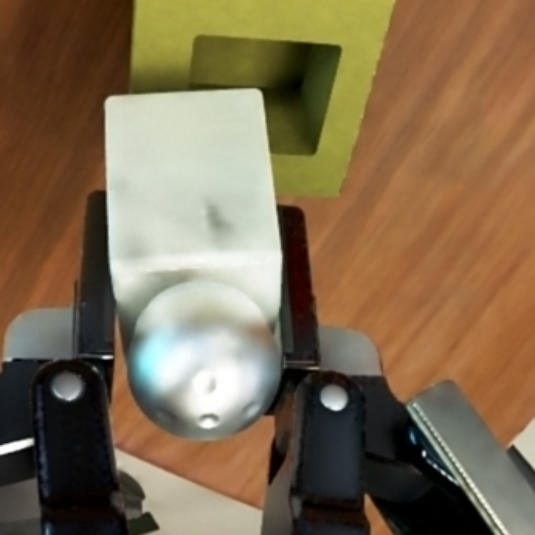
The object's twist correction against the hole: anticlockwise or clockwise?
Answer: The twist correction is clockwise.

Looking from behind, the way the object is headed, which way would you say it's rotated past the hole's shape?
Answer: Counterclockwise.

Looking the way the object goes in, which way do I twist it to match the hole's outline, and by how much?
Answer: Clockwise, 6.7°

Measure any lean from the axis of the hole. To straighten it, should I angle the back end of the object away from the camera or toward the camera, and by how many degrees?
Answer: Away from the camera, 11.0 degrees

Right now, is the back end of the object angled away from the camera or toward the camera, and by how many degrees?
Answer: Toward the camera, 11.0 degrees

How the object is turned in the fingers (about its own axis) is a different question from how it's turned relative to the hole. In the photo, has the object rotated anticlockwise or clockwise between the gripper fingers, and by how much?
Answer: It has rotated 8.7° anticlockwise between the fingers.

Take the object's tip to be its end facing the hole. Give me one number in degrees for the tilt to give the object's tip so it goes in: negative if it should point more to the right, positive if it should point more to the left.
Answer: -2.3°

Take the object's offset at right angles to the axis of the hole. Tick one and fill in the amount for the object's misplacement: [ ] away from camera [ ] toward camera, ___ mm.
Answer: Away from camera, 1.7 mm

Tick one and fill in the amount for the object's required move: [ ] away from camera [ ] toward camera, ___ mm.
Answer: Toward camera, 1.7 mm

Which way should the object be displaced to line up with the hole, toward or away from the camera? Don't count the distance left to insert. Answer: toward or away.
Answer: toward

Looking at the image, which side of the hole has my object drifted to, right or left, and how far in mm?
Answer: Left, 18.7 mm
